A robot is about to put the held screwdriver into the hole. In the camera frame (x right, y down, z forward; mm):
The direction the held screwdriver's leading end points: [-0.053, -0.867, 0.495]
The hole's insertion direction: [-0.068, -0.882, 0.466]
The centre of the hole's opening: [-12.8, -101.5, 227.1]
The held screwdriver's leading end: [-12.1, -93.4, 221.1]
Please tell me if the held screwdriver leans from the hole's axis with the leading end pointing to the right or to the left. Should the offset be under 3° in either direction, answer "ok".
ok
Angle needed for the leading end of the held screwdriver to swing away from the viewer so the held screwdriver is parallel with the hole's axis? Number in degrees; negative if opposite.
-2
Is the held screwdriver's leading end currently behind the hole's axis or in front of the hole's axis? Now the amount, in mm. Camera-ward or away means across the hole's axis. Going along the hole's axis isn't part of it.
2 mm in front
